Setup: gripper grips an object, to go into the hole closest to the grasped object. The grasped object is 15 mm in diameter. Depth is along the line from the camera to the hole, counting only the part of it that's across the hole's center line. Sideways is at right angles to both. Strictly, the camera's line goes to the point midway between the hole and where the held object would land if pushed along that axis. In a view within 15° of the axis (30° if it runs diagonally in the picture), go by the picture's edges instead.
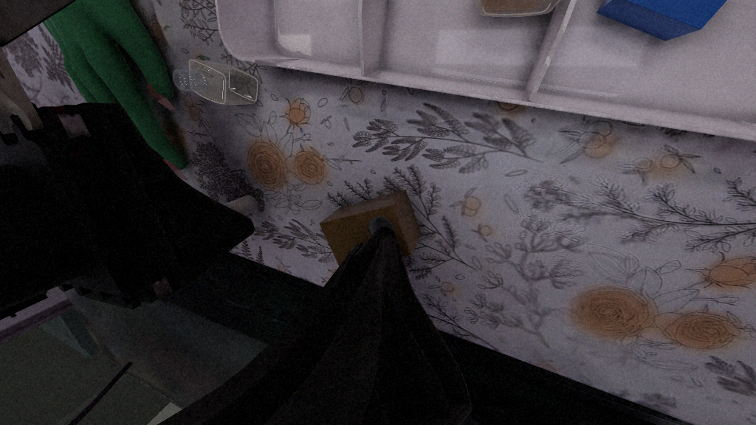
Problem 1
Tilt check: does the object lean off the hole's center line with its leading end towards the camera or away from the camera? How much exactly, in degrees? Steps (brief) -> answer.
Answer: If it were straight, the object would be seen about 35° from end-on
It's seen about 29° from end-on
Its rear end leans 35 - 29 = 6° towards the camera, so its leading end points away from the camera
=> 6° away

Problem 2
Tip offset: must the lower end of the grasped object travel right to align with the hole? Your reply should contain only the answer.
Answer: no

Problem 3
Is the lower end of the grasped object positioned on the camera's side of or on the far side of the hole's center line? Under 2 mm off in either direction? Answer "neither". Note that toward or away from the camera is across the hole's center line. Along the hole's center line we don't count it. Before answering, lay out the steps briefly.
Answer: Leading end at (384, 237), hole at (381, 229)
Gap along the axis ≈ 0.9 mm
Pushed straight in, it lands at (385, 237)
Its miss has a component of 3.9 px away from the camera
Scale that way ≈ 1.34 px/mm
Offset = 3.9 / 1.34 = 2.9 mm
=> far side

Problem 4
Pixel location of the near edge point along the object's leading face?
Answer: (391, 229)

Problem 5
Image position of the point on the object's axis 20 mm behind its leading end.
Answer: (374, 252)

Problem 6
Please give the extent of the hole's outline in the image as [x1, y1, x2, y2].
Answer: [369, 217, 393, 240]

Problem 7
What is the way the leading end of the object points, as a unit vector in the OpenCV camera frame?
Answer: [0.30, -0.31, 0.90]

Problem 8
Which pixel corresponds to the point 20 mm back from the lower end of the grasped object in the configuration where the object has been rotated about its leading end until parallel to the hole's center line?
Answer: (373, 254)

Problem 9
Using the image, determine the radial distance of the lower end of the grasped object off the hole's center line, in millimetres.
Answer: 5.7

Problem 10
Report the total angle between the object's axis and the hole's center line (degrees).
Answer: 6
